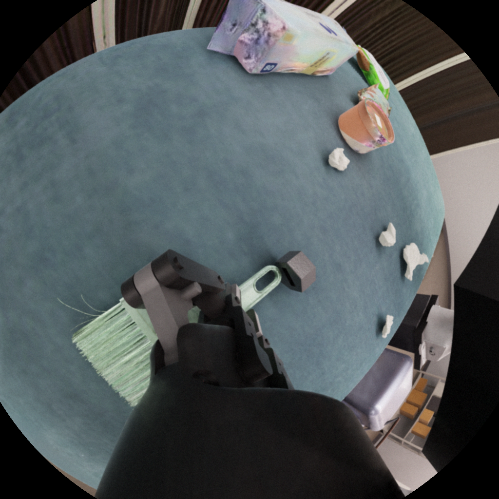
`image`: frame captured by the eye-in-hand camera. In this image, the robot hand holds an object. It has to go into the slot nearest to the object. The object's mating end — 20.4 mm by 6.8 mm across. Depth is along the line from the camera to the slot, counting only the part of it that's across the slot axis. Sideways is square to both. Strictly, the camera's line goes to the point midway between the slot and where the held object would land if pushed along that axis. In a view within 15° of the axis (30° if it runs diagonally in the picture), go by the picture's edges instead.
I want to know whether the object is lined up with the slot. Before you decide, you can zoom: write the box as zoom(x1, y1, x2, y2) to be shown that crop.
zoom(220, 200, 320, 300)
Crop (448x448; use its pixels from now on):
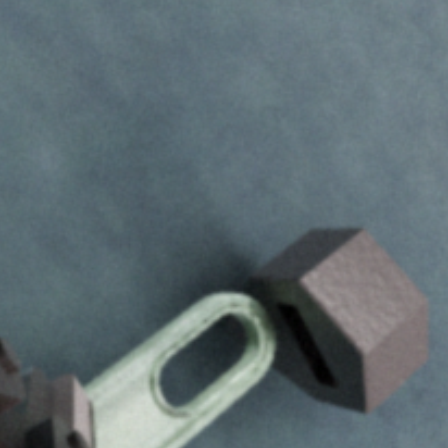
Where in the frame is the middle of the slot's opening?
[307, 345]
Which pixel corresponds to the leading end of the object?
[262, 313]
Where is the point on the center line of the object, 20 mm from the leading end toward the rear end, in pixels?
[192, 370]
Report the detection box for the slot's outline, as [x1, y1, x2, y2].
[275, 302, 339, 388]
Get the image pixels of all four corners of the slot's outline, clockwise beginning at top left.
[275, 302], [295, 304], [339, 388], [318, 383]
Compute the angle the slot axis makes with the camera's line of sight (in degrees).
66°
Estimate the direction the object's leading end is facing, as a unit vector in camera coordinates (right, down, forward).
[0.76, -0.54, 0.36]
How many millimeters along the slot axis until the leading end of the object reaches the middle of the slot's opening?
1.6 mm
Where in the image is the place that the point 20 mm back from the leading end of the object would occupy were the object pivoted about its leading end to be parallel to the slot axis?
[190, 368]
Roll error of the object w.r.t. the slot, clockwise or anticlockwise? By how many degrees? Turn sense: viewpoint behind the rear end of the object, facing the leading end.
Anticlockwise, 2°
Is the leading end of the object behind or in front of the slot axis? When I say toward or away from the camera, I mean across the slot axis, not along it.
Behind
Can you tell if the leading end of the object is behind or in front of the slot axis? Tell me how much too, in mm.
Behind, 4.5 mm
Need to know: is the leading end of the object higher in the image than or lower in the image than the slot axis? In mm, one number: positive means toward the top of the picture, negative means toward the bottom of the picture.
11.2
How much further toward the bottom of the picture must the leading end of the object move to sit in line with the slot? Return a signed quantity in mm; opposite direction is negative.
11.2
